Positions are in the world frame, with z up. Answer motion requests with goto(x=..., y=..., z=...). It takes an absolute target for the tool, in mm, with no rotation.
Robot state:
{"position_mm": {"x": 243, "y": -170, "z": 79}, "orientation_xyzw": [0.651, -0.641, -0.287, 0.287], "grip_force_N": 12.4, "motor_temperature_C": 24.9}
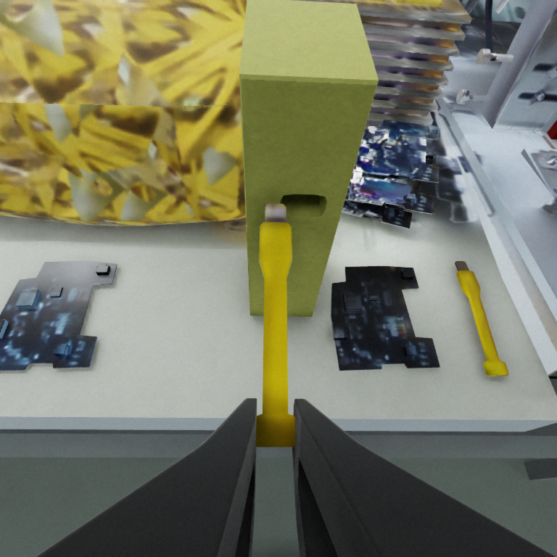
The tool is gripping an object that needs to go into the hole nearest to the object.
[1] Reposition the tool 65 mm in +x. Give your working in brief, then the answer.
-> Now at {"x": 243, "y": -170, "z": 79}
Move by {"x": 65, "y": 0, "z": 0}
x: 243 + 65 = 308
y: -170 + 0 = -170
z: 79 + 0 = 79
=> goto(x=308, y=-170, z=79)
